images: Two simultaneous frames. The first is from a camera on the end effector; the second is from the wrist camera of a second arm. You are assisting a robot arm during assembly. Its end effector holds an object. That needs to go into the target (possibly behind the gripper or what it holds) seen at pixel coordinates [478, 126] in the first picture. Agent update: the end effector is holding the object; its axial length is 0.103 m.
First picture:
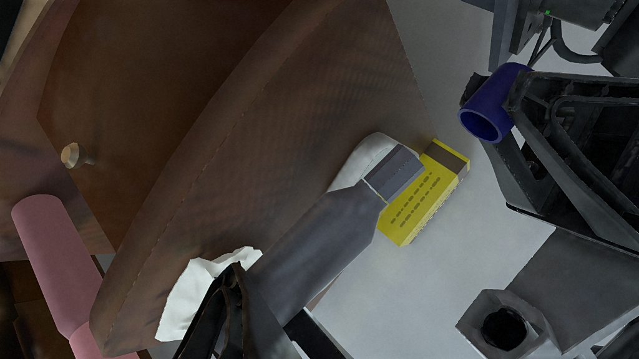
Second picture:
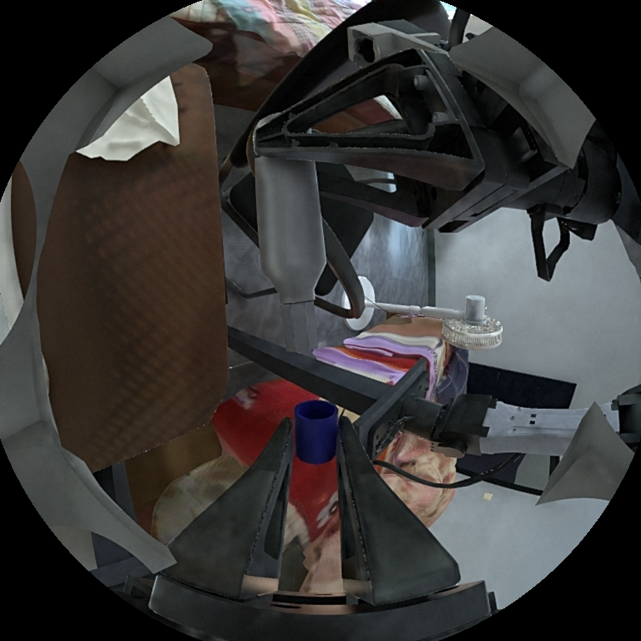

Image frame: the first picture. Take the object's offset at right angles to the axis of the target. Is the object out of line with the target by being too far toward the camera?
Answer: No
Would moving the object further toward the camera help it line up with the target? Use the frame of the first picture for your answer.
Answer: Yes
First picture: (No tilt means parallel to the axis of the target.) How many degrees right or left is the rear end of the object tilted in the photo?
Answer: 3° left.
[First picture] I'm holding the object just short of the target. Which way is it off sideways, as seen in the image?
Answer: Left.
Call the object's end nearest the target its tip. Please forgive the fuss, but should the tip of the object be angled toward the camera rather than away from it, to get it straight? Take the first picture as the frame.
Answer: No
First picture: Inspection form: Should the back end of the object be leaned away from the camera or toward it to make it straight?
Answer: The back end should be leaned 6° toward the camera.
